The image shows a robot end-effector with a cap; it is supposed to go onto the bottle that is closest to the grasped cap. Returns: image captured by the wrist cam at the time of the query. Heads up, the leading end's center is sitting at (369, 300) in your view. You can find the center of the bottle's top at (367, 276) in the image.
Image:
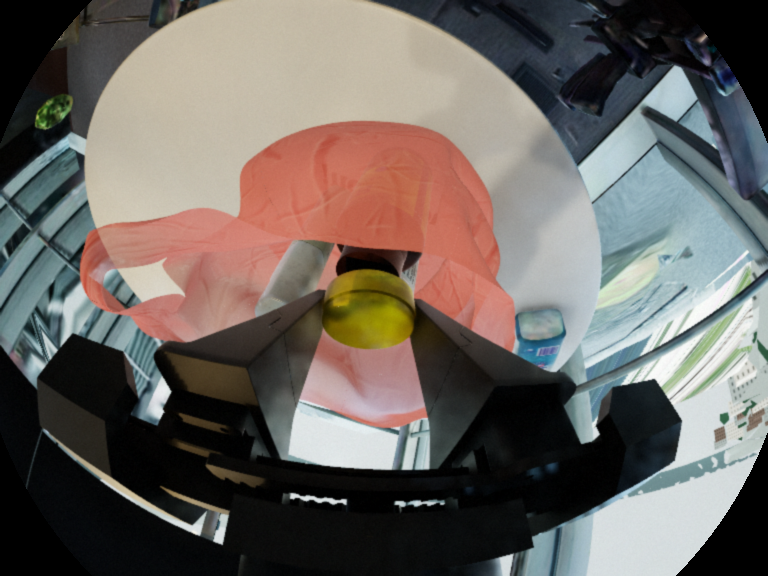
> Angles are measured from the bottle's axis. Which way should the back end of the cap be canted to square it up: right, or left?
It should be canted left.
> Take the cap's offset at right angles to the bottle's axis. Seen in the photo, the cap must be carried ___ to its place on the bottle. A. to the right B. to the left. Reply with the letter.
B
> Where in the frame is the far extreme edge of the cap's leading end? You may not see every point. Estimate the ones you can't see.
(362, 323)
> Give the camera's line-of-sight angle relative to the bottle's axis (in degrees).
49 deg
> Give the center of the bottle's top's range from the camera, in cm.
13.4 cm
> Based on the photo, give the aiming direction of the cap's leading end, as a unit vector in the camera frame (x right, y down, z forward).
[0.02, -0.76, 0.65]
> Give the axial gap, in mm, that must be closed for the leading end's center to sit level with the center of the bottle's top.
13.3 mm
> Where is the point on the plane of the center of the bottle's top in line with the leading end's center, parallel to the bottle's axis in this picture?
(375, 278)
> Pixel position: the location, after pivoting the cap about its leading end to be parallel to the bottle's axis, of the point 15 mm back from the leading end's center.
(361, 328)
